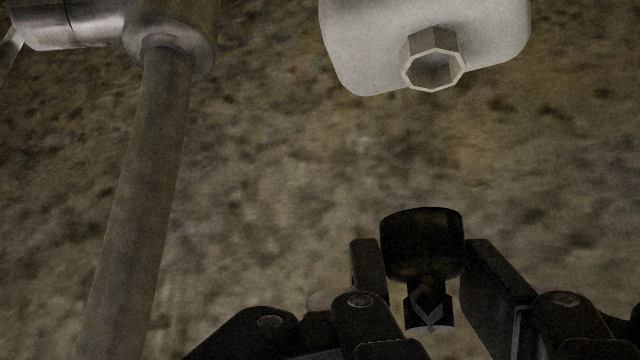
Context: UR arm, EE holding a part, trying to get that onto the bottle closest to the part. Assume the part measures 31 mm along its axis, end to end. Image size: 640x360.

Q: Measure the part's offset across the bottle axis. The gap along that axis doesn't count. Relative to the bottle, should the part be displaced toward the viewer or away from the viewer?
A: Toward the viewer

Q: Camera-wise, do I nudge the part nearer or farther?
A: nearer

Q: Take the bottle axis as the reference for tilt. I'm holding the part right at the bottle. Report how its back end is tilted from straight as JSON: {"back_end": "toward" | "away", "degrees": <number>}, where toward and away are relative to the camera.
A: {"back_end": "away", "degrees": 11.0}

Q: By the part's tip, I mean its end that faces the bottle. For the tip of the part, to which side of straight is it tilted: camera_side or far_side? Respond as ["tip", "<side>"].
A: ["tip", "camera_side"]

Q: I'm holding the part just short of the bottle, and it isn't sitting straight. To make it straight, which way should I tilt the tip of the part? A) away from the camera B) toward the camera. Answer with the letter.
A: A

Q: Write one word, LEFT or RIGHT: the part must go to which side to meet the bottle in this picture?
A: RIGHT

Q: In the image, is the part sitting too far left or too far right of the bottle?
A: Left

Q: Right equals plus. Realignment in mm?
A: 9 mm
